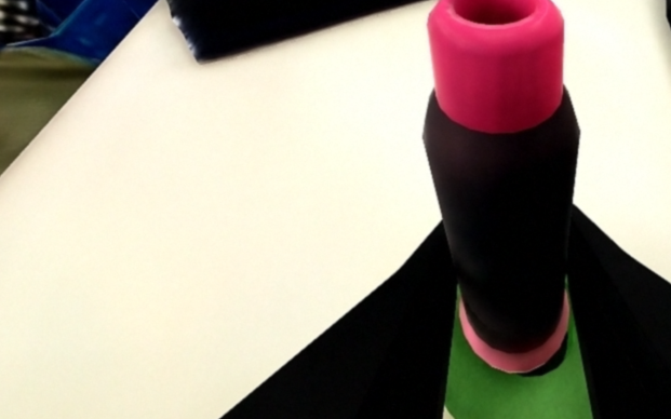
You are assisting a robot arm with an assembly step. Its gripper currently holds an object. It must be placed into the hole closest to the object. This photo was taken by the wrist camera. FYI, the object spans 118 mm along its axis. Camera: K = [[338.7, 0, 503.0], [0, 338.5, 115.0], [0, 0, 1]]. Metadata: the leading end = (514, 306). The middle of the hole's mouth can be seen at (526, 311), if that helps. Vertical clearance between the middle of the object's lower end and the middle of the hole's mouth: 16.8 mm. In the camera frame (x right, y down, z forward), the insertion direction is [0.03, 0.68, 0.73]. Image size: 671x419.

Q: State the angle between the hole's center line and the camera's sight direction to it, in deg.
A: 13
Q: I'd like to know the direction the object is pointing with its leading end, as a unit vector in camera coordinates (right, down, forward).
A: [0.03, 0.72, 0.70]
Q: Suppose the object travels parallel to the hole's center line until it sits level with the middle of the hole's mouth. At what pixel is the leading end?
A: (514, 317)
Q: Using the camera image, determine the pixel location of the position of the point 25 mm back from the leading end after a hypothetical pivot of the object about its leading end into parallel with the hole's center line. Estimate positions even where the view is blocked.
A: (513, 285)
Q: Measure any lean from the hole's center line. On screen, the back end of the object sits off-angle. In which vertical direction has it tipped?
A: Up
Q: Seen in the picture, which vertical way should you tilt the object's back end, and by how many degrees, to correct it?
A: Down, 3°
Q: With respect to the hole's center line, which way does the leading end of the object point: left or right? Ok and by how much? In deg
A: 0 deg
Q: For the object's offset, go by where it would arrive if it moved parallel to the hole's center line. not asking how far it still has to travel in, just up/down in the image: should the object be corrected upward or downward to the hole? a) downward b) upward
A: b
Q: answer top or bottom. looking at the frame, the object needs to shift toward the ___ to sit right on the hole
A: top
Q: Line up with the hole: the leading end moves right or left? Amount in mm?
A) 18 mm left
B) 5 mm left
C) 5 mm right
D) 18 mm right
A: C
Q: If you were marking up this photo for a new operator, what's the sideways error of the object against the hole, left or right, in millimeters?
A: Left, 5 mm
